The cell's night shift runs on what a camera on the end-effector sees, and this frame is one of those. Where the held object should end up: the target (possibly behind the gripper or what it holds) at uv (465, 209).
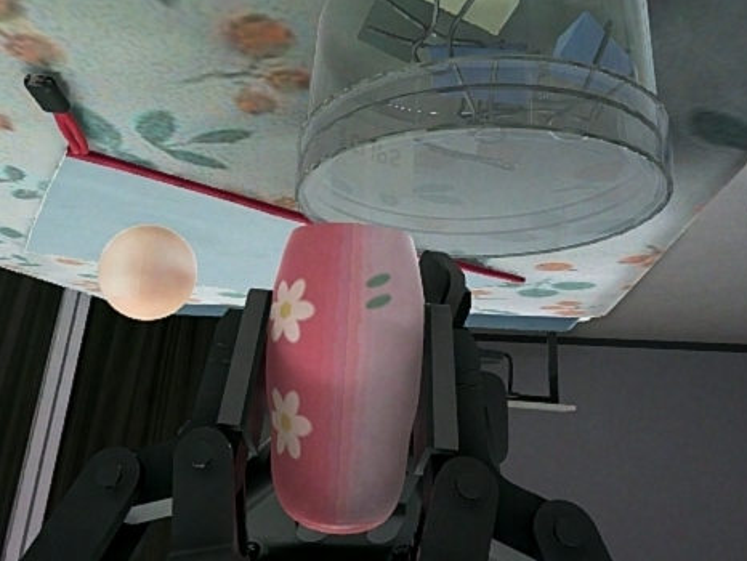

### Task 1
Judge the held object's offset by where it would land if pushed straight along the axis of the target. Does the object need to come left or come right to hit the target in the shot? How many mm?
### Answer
Right, 30.4 mm
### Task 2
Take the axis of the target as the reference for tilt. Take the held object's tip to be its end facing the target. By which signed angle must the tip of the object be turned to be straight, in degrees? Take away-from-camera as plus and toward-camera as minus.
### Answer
+5°
